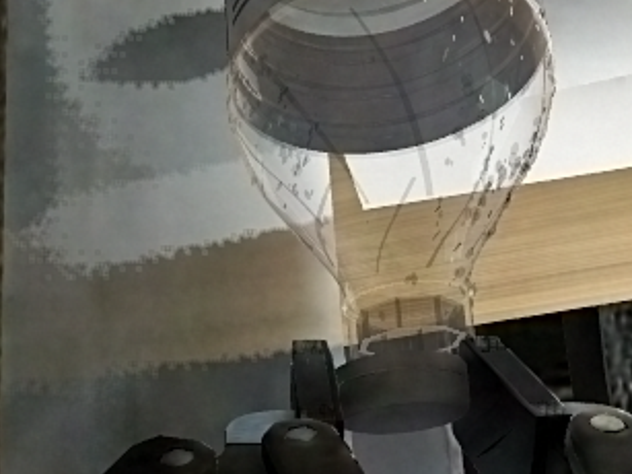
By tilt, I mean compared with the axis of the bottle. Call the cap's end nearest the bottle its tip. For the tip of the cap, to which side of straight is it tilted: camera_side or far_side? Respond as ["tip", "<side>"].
["tip", "far_side"]
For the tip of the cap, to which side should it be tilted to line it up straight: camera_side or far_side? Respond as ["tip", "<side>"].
["tip", "camera_side"]
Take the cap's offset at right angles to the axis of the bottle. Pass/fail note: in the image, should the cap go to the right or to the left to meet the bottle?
To the right
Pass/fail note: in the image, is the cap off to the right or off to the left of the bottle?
Off to the left
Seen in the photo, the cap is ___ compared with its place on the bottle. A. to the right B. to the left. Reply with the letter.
B
